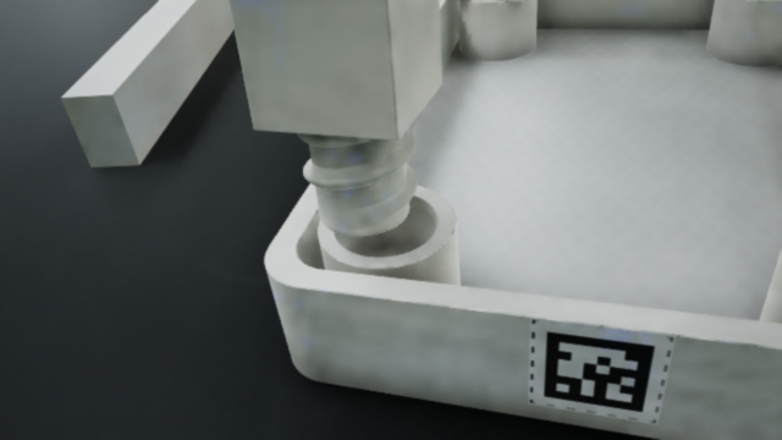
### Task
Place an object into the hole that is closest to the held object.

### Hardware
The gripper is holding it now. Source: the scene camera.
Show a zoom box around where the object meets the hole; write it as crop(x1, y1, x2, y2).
crop(110, 0, 470, 360)
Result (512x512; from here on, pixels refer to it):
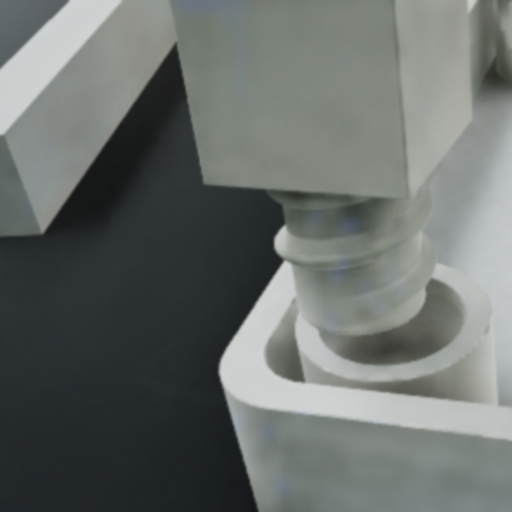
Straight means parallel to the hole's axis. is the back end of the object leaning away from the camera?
yes
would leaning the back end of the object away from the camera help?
no
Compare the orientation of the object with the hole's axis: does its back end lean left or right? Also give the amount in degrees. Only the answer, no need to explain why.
right, 2°
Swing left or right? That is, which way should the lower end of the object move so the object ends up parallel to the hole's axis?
right
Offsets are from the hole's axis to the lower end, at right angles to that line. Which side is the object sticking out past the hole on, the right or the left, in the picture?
left
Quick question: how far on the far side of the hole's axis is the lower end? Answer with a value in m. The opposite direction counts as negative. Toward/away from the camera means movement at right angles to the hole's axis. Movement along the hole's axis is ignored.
-0.0039
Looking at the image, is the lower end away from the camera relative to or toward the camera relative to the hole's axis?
toward
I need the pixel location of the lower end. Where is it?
x=362, y=304
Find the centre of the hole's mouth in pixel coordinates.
x=391, y=316
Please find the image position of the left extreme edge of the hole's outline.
x=318, y=327
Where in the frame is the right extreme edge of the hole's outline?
x=464, y=305
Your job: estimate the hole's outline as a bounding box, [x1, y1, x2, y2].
[318, 274, 463, 363]
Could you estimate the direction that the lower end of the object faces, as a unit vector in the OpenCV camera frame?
[0.08, 0.86, 0.51]
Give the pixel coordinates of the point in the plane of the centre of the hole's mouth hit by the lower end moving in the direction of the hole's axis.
x=367, y=335
